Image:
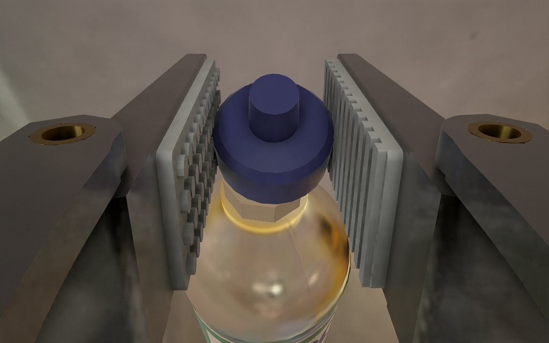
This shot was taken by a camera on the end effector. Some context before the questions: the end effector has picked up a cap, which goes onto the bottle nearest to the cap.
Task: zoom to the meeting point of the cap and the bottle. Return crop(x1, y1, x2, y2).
crop(180, 30, 410, 260)
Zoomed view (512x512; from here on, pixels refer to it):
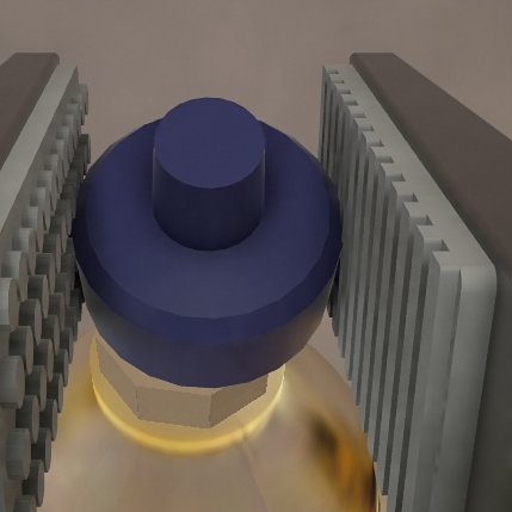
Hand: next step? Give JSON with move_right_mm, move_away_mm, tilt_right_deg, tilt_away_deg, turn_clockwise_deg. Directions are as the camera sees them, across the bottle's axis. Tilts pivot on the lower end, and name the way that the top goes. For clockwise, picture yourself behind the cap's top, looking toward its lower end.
{"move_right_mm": -1.9, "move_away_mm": -0.2, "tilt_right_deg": 0, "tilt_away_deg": 10, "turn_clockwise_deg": 0}
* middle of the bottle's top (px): (188, 317)
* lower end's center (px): (206, 273)
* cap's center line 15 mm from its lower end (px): (208, 190)
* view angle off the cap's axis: 28.9°
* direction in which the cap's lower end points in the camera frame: [-0.01, 0.45, 0.90]
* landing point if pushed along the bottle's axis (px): (206, 316)
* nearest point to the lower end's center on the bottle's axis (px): (187, 274)
